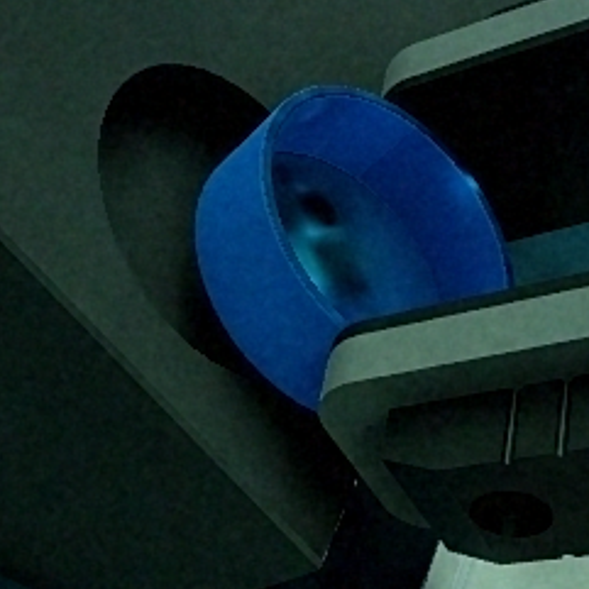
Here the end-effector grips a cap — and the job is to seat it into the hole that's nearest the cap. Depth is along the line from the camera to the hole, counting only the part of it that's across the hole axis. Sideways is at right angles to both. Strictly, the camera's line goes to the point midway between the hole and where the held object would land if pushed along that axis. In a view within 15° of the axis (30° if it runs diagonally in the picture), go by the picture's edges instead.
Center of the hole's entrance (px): (233, 221)
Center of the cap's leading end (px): (323, 283)
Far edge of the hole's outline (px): (318, 177)
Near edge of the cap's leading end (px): (232, 343)
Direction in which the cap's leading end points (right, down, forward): [-0.56, 0.36, 0.75]
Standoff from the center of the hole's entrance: 4 mm
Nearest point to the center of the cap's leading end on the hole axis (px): (260, 204)
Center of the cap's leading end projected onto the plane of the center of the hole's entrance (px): (296, 298)
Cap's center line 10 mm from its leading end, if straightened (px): (403, 241)

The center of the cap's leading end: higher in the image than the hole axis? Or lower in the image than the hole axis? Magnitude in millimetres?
Lower, 9 mm

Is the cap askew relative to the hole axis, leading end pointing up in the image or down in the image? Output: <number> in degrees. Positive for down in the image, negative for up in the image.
8

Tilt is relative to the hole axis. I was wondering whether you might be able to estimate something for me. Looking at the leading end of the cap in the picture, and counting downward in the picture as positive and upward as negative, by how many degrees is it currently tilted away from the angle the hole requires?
+8°

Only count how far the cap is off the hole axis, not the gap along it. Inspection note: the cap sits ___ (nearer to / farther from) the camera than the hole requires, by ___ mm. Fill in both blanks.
Farther from, 3 mm

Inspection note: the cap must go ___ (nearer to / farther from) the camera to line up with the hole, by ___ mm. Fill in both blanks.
Nearer to, 3 mm

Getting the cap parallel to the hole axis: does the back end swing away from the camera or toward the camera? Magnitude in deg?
Away, 4°

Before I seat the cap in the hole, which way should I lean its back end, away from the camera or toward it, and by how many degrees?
Away from the camera, by 4 degrees.
